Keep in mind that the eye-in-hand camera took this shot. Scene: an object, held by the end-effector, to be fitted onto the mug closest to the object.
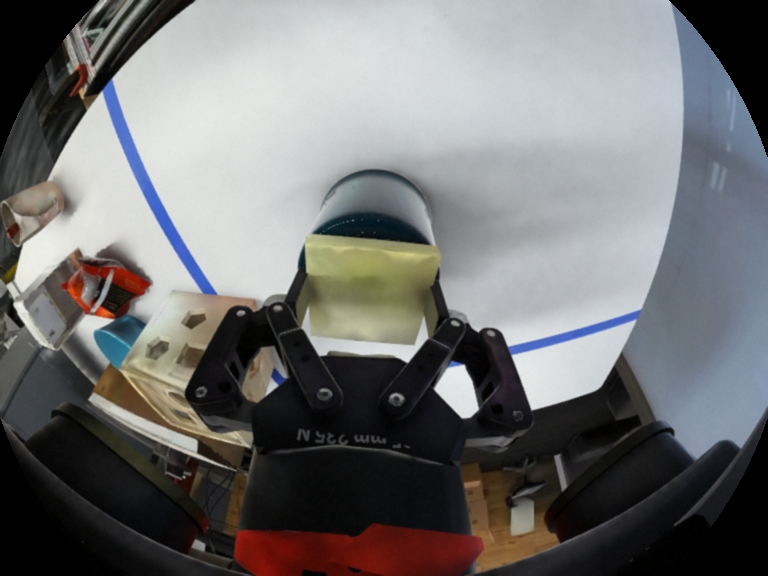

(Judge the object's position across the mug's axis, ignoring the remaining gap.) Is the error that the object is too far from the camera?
Yes

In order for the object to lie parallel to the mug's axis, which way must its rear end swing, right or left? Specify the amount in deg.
0 degrees

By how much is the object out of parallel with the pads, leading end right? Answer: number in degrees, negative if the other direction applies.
+1

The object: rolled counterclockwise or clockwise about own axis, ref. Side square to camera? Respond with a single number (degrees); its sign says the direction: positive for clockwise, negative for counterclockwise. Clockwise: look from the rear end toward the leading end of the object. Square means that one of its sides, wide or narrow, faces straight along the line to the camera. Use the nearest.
0
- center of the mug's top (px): (367, 283)
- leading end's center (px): (366, 290)
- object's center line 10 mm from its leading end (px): (365, 300)
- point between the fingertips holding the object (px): (368, 277)
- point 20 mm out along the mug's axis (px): (364, 303)
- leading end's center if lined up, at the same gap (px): (367, 285)
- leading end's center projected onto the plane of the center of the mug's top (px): (366, 288)
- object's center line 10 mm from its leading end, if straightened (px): (365, 300)
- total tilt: 0 degrees
